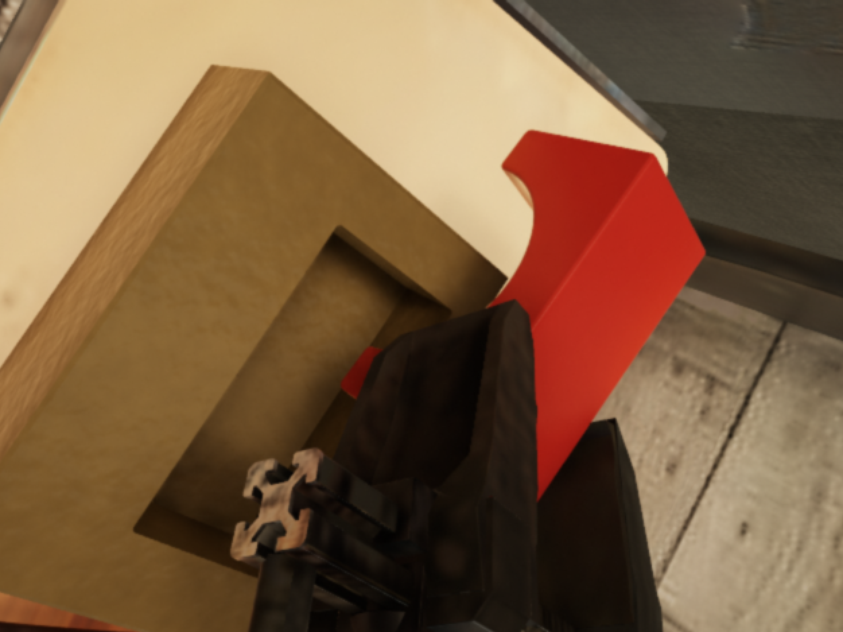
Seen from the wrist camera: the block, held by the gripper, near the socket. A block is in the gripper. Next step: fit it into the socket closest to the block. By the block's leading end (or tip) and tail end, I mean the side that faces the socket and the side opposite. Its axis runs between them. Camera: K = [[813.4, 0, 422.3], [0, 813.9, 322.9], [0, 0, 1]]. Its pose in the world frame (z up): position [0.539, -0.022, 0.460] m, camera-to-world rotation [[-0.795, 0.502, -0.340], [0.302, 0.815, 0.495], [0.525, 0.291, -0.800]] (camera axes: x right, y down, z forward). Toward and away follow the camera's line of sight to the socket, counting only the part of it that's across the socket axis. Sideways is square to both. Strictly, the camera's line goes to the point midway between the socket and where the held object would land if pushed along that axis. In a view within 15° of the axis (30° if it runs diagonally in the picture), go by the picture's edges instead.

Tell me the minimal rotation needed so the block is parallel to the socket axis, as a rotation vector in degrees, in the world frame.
[5, 5, 0]
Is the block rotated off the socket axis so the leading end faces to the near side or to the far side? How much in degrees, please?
7° to the near side
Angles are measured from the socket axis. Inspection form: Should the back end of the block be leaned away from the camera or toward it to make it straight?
The back end should be leaned 7° toward the camera.
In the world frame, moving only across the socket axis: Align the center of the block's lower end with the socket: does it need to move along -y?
No
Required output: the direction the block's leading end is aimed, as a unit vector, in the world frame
[0.08, -0.09, -0.99]
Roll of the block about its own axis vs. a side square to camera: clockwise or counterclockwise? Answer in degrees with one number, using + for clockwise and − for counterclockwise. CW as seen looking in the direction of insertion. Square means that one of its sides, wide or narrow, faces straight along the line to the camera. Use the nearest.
+17
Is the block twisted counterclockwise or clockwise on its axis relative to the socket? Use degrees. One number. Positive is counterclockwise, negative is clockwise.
-5
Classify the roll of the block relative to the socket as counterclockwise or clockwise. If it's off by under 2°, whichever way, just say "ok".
Clockwise
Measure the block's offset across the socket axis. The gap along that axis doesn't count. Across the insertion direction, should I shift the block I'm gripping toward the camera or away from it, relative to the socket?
I should shift it toward the camera.
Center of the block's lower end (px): (472,293)
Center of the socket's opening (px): (304,412)
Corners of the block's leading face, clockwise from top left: (526,126), (586,216), (421,449), (336,384)
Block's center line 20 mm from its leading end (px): (545,326)
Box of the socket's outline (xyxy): [130, 223, 453, 584]
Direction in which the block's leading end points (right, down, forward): [-0.61, -0.32, 0.72]
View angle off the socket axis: 34°
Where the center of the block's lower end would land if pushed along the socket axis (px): (460,287)
